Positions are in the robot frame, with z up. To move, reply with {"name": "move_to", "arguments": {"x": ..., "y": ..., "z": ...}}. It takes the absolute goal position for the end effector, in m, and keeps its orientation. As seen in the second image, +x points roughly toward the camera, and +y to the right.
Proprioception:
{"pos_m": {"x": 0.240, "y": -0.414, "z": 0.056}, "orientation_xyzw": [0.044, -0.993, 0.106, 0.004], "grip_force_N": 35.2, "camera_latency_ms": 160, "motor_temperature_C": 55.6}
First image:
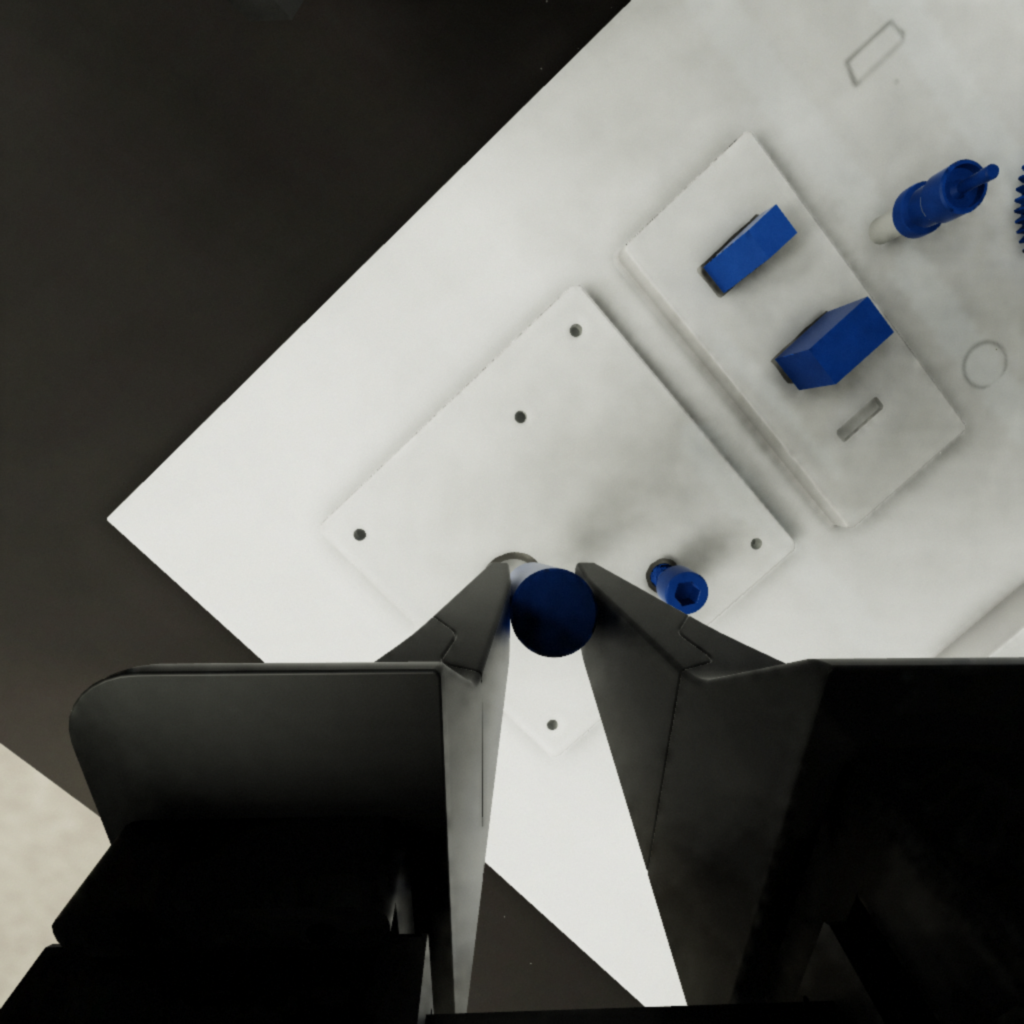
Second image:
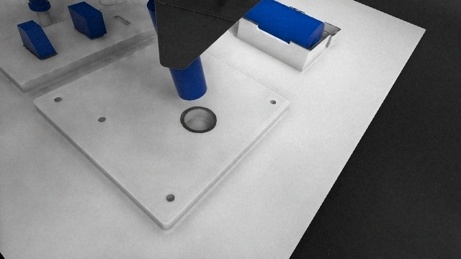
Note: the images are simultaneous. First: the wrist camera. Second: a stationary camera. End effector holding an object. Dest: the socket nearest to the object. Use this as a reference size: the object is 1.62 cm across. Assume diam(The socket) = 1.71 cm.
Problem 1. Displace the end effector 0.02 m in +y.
{"name": "move_to", "arguments": {"x": 0.240, "y": -0.394, "z": 0.056}}
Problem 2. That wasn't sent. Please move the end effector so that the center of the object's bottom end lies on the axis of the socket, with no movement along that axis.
{"name": "move_to", "arguments": {"x": 0.244, "y": -0.410, "z": 0.056}}
